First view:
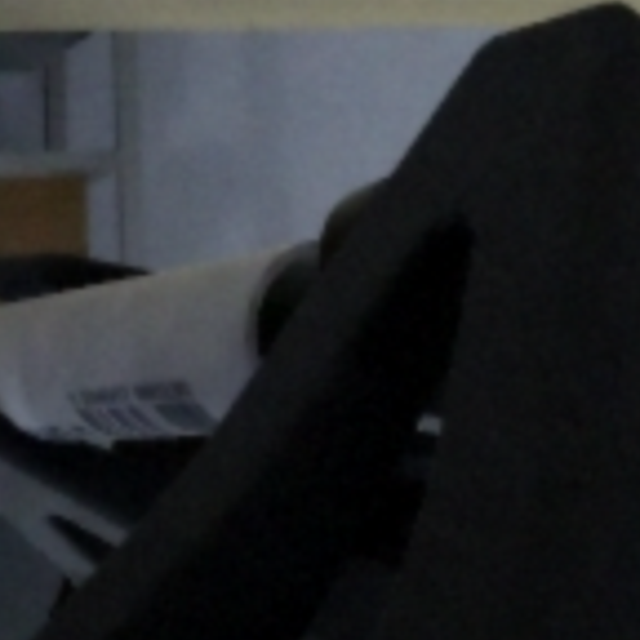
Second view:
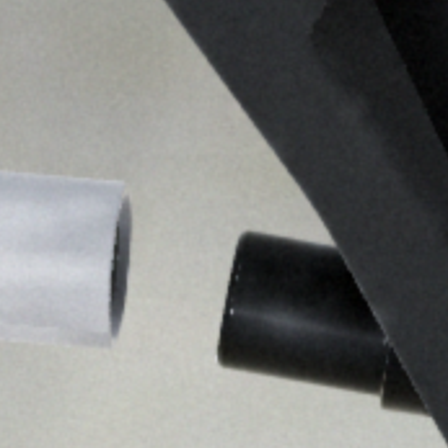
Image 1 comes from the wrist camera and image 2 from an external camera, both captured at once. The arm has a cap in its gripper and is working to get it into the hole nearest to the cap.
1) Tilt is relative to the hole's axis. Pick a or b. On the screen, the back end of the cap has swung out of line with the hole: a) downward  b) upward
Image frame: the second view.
a

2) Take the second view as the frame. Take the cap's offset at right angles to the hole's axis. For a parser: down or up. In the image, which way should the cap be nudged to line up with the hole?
up

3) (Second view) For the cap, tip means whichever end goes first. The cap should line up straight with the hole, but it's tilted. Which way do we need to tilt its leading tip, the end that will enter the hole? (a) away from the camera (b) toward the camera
a

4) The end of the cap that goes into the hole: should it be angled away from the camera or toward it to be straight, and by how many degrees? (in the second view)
Away from the camera, 4.1°

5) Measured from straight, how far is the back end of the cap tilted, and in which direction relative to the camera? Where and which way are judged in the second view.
4.1°, away from the camera

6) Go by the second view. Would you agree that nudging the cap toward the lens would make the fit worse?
No

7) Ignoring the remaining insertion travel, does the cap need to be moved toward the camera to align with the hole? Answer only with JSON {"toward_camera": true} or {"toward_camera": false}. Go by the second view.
{"toward_camera": true}

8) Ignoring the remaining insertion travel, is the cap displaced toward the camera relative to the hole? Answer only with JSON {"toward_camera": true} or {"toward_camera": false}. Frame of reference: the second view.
{"toward_camera": false}
